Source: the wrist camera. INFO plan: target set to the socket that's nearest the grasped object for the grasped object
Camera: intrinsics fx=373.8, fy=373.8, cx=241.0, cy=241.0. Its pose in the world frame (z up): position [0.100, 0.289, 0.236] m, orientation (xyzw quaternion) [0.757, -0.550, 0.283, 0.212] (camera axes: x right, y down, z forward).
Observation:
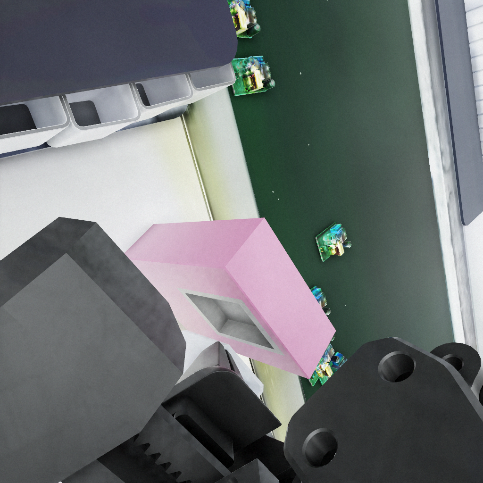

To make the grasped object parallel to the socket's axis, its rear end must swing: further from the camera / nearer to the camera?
Nearer

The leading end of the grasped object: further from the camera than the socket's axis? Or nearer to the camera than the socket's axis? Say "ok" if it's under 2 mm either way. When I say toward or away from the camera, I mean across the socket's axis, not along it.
Further

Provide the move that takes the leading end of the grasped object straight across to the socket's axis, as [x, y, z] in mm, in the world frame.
[6.8, 12.2, 2.4]

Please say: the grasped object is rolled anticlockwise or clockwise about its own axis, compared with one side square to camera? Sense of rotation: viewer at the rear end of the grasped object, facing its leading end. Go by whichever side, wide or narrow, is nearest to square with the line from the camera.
Clockwise

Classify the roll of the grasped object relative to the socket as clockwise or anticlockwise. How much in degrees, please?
Anticlockwise, 7 degrees

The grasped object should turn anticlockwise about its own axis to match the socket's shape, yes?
No

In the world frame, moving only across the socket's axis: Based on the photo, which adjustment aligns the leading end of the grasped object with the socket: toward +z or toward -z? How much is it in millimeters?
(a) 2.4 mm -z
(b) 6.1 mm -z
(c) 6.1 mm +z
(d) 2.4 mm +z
d

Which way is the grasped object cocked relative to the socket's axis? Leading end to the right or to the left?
Right

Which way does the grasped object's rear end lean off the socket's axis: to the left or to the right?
Left

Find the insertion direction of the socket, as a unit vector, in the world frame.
[0.87, -0.49, 0.00]

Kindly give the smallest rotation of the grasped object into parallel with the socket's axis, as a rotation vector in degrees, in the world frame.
[2, 3, 2]
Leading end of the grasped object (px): (222, 355)
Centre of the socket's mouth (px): (227, 319)
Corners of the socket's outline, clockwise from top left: (184, 292), (238, 303), (274, 349), (218, 332)
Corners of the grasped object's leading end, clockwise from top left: (185, 328), (227, 342), (265, 386), (219, 365)
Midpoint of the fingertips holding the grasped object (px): (213, 351)
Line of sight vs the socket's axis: 72 degrees
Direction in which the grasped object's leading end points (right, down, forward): [0.61, -0.65, 0.45]
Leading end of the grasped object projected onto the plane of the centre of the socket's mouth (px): (237, 334)
